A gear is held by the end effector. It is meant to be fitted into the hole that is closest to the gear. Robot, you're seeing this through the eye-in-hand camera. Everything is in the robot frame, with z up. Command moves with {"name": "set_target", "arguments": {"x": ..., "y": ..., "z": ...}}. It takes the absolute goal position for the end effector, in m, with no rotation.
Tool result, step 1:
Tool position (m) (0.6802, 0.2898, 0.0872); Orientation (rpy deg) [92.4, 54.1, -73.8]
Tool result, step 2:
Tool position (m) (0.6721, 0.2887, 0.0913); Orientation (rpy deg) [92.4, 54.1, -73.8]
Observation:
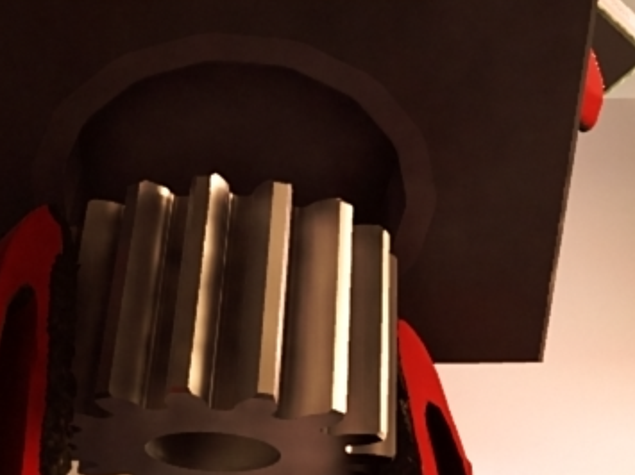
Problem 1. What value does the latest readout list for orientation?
[92.4, 54.1, -73.8]
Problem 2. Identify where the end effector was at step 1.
(0.6802, 0.2898, 0.0872)
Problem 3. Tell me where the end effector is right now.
(0.6721, 0.2887, 0.0913)
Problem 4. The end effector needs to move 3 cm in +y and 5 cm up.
{"name": "set_target", "arguments": {"x": 0.6721, "y": 0.3187, "z": 0.1413}}
